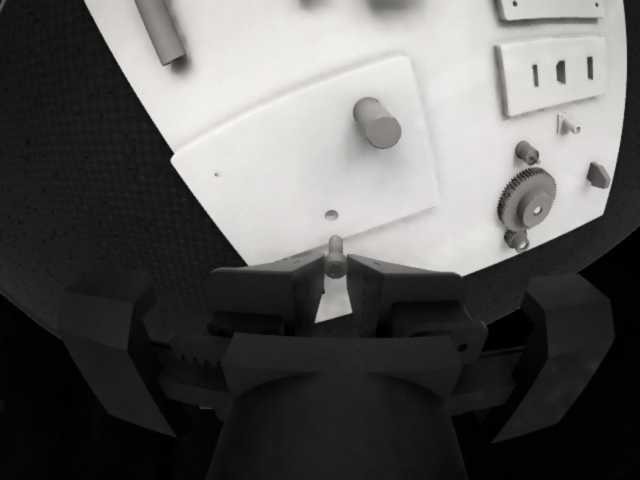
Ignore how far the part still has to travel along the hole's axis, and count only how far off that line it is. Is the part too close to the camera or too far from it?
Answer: Too far
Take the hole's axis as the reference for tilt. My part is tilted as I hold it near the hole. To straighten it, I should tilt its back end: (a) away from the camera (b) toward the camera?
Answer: a
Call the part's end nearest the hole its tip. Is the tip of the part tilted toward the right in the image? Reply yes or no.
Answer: yes
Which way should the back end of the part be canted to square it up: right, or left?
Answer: It should be canted right.
